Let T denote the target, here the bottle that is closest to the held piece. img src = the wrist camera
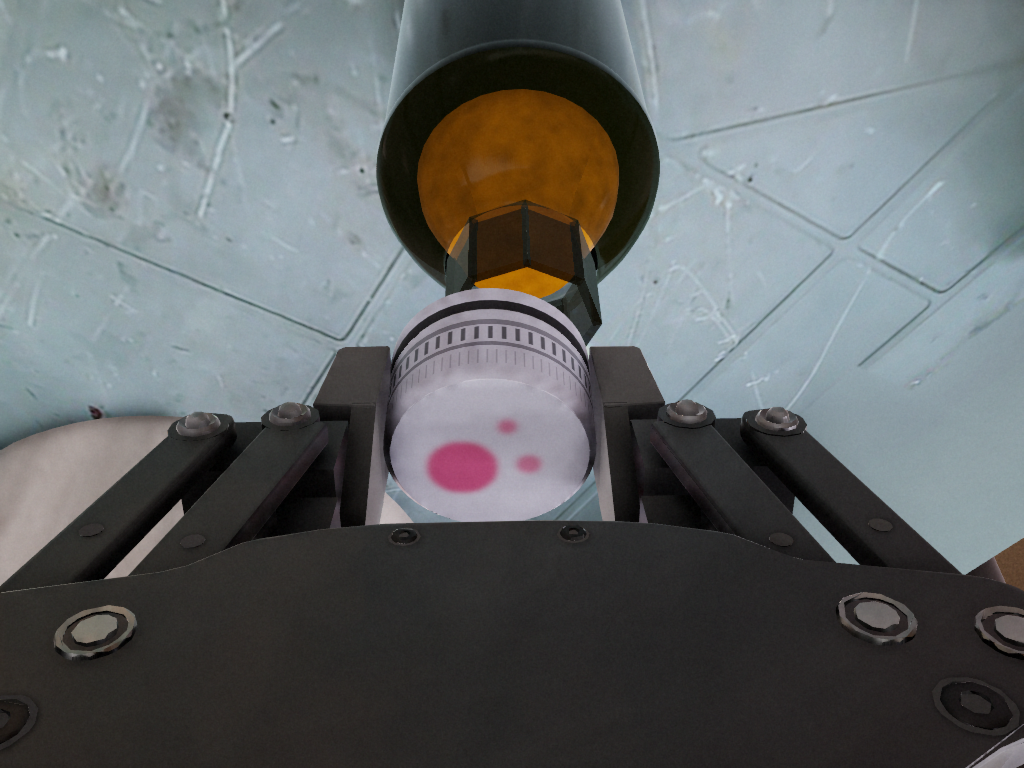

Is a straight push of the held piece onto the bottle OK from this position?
Not yet. Tilt the held piece's rear end 6° further from the camera, pivoting on its leading end. Shift the held piece 5 mm to the right and 3 mm nearer to the camera. Then slide it straight on.
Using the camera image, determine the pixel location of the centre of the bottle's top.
[523, 321]
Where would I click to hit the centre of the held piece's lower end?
[490, 370]
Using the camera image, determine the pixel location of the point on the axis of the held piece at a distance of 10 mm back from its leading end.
[490, 414]
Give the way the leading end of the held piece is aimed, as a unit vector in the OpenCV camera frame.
[-0.01, -0.63, 0.77]
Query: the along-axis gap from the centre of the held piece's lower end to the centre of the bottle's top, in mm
7
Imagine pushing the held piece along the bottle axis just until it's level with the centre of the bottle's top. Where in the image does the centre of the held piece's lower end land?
[490, 338]
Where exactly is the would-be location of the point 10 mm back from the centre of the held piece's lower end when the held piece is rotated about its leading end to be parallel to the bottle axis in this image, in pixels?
[490, 420]
